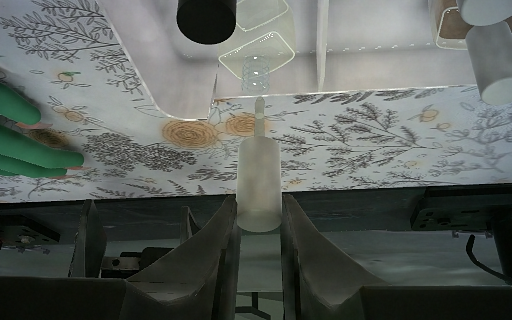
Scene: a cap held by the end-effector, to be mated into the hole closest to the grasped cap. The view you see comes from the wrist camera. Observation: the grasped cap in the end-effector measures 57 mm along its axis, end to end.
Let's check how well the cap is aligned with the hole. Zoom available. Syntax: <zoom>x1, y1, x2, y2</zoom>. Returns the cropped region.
<zoom>210, 70, 320, 180</zoom>
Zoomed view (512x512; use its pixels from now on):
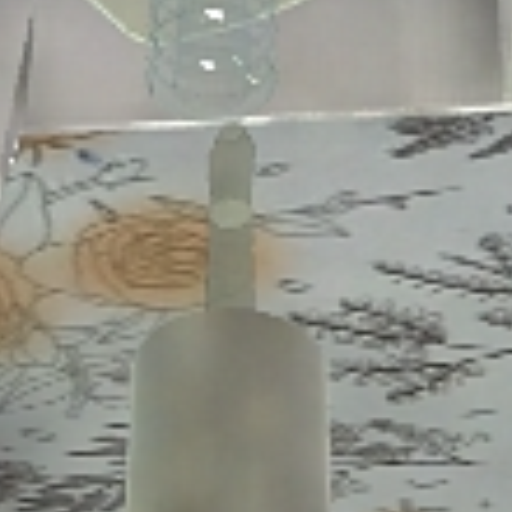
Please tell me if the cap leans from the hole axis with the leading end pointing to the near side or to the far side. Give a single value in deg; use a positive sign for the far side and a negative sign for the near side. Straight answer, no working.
9
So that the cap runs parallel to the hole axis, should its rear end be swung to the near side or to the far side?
Far side
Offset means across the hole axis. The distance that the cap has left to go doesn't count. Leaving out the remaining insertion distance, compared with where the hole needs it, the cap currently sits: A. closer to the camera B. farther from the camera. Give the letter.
B
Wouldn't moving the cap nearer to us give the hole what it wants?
Yes
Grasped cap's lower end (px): (231, 130)
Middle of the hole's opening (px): (211, 89)
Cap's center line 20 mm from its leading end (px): (229, 302)
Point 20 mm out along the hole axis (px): (205, 282)
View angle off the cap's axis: 44 degrees
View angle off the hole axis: 52 degrees
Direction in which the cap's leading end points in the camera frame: [0.01, -0.79, 0.61]
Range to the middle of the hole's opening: 16.9 cm
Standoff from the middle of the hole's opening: 2.9 mm
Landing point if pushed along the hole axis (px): (232, 104)
